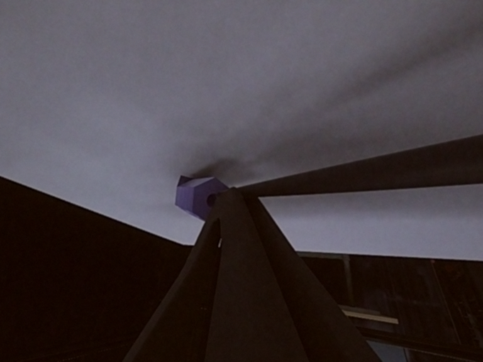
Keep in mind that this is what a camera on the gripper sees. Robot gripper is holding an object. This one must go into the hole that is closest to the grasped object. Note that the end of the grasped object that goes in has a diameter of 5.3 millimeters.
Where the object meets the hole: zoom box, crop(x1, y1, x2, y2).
crop(160, 150, 260, 250)
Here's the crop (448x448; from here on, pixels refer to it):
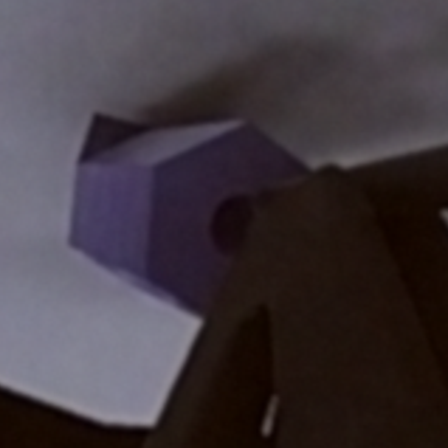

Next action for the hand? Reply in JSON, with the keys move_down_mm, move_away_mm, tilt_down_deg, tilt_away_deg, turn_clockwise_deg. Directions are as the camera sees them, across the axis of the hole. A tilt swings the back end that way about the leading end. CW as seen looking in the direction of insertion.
{"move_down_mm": 3.3, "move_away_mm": -2.4, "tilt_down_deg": 6, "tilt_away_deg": 1, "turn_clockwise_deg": 0}

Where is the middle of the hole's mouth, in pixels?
(241, 226)

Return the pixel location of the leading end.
(263, 203)

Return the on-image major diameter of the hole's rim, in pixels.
67

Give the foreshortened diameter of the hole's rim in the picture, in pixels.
61

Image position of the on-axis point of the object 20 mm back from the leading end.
(338, 192)

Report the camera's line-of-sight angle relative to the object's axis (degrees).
23.3

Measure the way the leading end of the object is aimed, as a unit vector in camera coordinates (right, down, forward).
[-0.50, 0.12, 0.86]

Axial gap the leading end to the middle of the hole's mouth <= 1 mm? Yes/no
Yes

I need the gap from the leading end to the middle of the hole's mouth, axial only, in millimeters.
0

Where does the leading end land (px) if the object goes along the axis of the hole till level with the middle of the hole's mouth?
(262, 203)
